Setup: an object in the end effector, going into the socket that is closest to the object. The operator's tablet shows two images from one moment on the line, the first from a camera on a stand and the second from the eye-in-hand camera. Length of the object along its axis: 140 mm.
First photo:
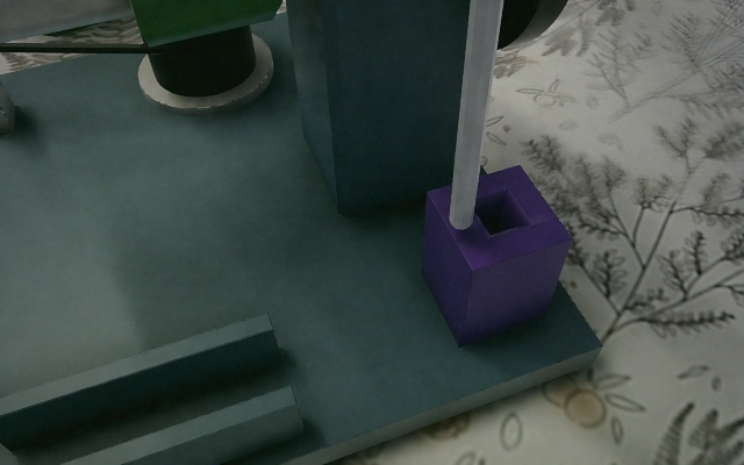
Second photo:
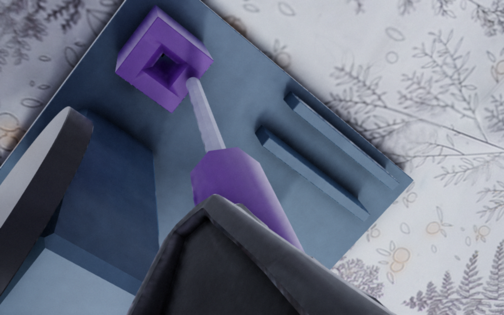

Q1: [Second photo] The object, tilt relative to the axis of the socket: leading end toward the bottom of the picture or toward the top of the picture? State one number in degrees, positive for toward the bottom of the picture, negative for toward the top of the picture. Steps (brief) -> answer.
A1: Leading end at [192, 82]
50 mm back along its center line: [208, 128]
If it were straight, that would be at [208, 126]
The difference has a component of 2.0 px toward the bottom of the picture
At about 3.27 px/mm, that's 2.0 / 3.27 = 0.6 mm
Its back end leans asin(0.6 / 50) = 1° that way, so its leading end points toward the top of the picture
So: -1

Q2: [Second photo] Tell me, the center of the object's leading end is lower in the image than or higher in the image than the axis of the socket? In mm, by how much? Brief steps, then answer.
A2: Leading end at [192, 82], socket at [165, 66]
Gap along the axis ≈ 2.7 mm
Pushed straight in, it lands at [191, 80]
Its miss has a component of 15.1 px toward the bottom of the picture
Scale that way ≈ 2.63 px/mm
Offset = 15.1 / 2.63 = 5.7 mm
So: 5.7 mm lower

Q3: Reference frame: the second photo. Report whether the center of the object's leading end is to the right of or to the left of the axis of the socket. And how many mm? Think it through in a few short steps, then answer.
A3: Leading end at [192, 82], socket at [165, 66]
Gap along the axis ≈ 2.7 mm
Pushed straight in, it lands at [191, 80]
Its miss has a component of 26.0 px right
Scale that way ≈ 2.69 px/mm
Offset = 26.0 / 2.69 = 9.7 mm
So: 9.7 mm right
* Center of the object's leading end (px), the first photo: [460, 225]
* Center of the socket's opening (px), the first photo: [497, 213]
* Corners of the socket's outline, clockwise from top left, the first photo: [466, 203], [507, 191], [530, 224], [487, 237]
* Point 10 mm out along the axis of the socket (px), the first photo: [503, 185]
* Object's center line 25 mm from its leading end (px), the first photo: [469, 145]
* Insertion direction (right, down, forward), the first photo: [0.02, 0.63, 0.78]
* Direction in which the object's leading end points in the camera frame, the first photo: [0.03, 0.63, 0.77]
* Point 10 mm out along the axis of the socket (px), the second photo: [166, 73]
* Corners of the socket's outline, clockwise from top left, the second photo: [162, 45], [186, 64], [168, 87], [143, 69]
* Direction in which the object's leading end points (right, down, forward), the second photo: [-0.19, -0.39, 0.90]
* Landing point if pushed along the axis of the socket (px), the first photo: [459, 232]
